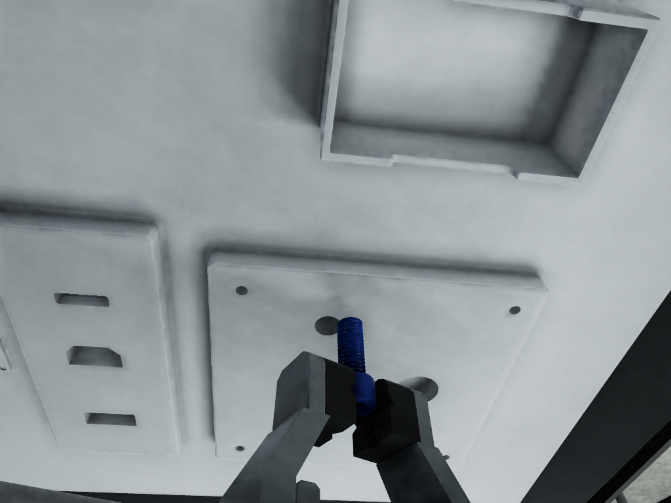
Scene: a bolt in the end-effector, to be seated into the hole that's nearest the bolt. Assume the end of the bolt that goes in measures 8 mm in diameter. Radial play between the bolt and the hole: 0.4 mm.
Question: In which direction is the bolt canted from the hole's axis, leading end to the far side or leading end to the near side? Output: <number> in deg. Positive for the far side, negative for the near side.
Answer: -9.3
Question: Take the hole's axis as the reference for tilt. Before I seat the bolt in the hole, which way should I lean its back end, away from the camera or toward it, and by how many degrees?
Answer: Toward the camera, by 9.3 degrees.
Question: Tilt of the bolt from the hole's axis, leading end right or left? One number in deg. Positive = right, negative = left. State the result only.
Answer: +0.6
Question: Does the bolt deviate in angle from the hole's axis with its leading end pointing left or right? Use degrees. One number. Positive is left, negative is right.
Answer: -0.6
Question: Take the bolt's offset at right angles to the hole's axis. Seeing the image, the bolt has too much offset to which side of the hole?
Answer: The right
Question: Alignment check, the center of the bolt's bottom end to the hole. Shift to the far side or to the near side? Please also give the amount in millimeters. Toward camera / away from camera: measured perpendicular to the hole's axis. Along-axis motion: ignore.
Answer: far side, 8 mm
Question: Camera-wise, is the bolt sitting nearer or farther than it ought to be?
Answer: nearer
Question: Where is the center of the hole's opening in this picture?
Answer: (327, 326)
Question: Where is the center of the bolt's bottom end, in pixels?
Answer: (349, 323)
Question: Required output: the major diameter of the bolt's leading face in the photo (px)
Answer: 26 px
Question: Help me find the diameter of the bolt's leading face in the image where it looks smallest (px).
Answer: 15 px
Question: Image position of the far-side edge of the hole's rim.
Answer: (328, 335)
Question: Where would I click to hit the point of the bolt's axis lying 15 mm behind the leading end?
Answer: (351, 365)
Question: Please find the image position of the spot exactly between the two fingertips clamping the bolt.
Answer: (352, 377)
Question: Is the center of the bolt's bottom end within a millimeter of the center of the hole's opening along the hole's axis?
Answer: no
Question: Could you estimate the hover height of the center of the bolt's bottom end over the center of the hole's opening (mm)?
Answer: 7 mm
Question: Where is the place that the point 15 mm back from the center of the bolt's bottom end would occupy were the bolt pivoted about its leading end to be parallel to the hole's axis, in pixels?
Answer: (352, 360)
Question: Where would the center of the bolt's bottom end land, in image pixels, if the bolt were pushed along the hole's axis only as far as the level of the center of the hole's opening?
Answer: (348, 307)
